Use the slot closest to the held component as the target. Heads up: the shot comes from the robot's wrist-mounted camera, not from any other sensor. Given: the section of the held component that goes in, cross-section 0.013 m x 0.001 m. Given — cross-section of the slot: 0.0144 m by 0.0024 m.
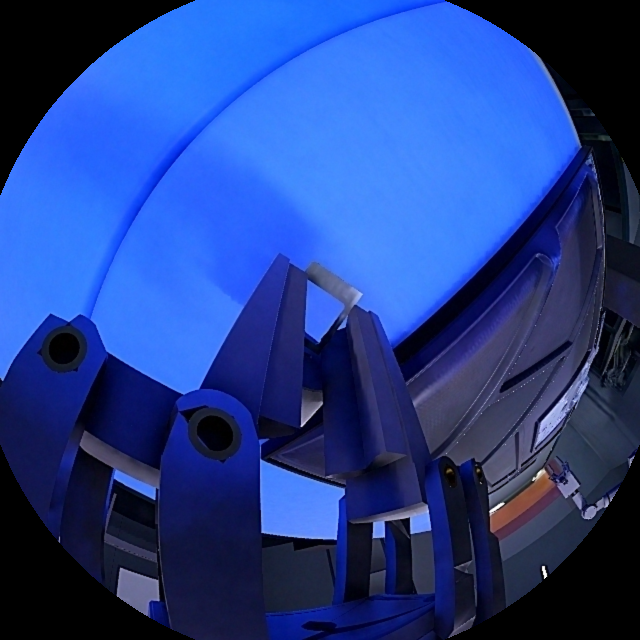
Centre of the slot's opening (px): [295, 349]
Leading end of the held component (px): [304, 345]
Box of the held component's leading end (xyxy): [290, 335, 318, 355]
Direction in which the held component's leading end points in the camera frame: [-0.56, 0.80, 0.24]
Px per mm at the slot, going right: 2.6
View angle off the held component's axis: 68.9°
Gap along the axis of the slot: 2.3 mm
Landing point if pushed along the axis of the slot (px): [301, 349]

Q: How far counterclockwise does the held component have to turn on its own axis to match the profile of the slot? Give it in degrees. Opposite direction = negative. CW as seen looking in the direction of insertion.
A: 18.4

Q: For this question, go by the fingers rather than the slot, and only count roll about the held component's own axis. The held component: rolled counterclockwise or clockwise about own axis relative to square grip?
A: Clockwise

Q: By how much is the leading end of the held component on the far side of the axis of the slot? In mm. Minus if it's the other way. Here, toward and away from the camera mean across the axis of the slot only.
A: 2.6

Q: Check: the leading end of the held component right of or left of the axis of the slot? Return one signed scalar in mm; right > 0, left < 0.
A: 1.9

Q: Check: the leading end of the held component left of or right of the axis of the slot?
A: Right

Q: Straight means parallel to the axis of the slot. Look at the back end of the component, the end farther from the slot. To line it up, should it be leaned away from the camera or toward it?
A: Toward it

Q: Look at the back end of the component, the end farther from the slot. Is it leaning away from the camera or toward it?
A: Away
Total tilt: 3.0°
